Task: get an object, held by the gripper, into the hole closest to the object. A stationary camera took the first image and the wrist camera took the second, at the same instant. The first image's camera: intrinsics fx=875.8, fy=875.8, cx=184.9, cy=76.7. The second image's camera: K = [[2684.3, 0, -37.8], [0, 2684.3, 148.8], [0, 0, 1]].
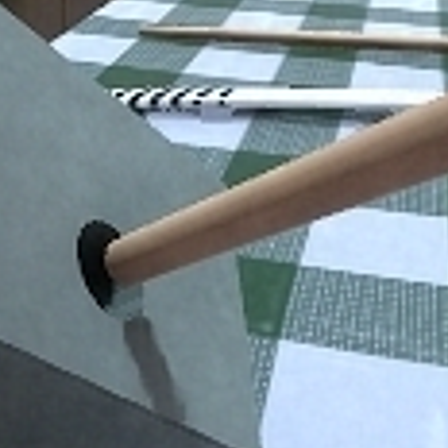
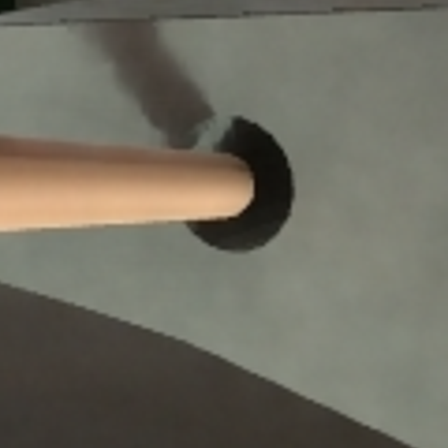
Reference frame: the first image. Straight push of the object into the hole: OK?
Not yet. Swing the object's back end 2° up in the image and 11° away from the camera, pivoting on its leading end. Then push it straight in.
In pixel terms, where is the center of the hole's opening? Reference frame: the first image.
(111, 269)
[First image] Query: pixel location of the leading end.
(116, 265)
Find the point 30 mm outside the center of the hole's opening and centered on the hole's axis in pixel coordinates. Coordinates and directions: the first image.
(407, 131)
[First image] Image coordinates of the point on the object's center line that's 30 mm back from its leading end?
(401, 152)
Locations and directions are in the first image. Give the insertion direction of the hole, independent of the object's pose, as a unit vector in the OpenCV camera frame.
[-0.81, 0.45, 0.39]
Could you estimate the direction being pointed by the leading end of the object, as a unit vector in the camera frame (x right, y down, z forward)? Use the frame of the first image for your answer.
[-0.73, 0.39, 0.56]
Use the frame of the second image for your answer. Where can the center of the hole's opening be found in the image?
(231, 184)
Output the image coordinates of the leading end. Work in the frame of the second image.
(229, 185)
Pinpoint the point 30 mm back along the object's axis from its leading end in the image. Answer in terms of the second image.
(51, 183)
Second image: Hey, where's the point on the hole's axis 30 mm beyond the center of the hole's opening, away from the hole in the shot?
(1, 258)
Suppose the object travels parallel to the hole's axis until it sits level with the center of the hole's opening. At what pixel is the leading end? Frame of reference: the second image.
(234, 183)
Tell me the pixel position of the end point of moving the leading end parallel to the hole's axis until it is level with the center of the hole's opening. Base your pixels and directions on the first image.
(109, 268)
